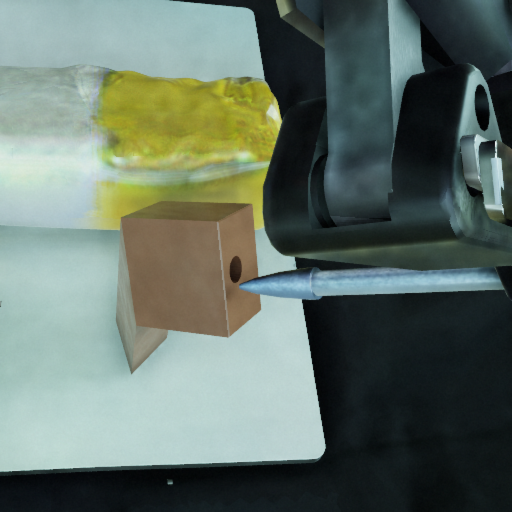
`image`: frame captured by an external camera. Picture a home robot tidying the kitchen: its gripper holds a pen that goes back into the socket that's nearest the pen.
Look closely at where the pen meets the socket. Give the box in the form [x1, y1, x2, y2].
[210, 220, 340, 350]
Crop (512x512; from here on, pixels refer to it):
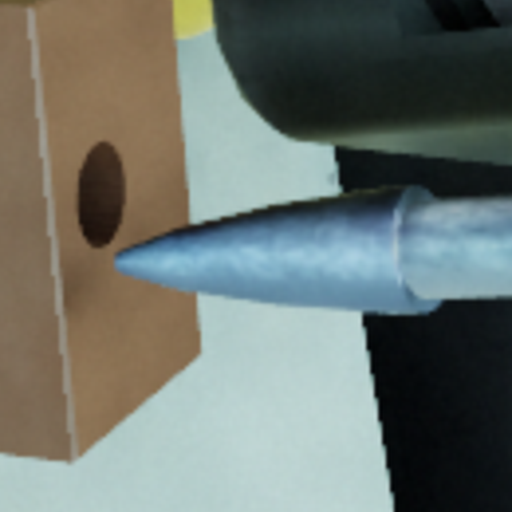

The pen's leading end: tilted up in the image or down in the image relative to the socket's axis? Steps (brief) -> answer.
Leading end at (121, 262)
30 mm back along its center line: (427, 248)
If it were straight, that would be at (451, 292)
The difference has a component of 42.0 px up in the image
At about 12.57 px/mm, that's 42.0 / 12.57 = 3.3 mm
Its back end leans asin(3.3 / 30) = 6° that way, so its leading end points down in the image
So: down

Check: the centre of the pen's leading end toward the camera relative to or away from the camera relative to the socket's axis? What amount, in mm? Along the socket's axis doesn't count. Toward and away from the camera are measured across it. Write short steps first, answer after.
Leading end at (121, 262), socket at (101, 195)
Gap along the axis ≈ 2.8 mm
Pushed straight in, it lands at (92, 259)
Its miss has a component of 3.4 px toward the camera
Scale that way ≈ 5.43 px/mm
Offset = 3.4 / 5.43 = 0.6 mm
So: toward, 0.6 mm

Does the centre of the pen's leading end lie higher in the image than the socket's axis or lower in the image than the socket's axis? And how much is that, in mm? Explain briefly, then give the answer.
Leading end at (121, 262), socket at (101, 195)
Gap along the axis ≈ 2.8 mm
Pushed straight in, it lands at (92, 259)
Its miss has a component of 65.1 px down in the image
Scale that way ≈ 11.64 px/mm
Offset = 65.1 / 11.64 = 5.6 mm
So: lower, 5.6 mm

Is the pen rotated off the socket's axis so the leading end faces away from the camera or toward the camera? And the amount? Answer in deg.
away, 9°

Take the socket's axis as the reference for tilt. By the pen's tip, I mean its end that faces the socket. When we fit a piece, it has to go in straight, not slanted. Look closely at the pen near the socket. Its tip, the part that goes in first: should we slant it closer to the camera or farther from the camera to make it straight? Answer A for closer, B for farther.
A

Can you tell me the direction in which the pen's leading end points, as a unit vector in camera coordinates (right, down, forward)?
[-0.82, 0.06, 0.57]

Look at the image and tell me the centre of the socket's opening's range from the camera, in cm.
22.7 cm

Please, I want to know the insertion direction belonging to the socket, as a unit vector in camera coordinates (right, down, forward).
[-0.90, -0.06, 0.44]

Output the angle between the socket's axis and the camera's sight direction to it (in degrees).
62°

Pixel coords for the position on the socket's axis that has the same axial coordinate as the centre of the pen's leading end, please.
(129, 197)
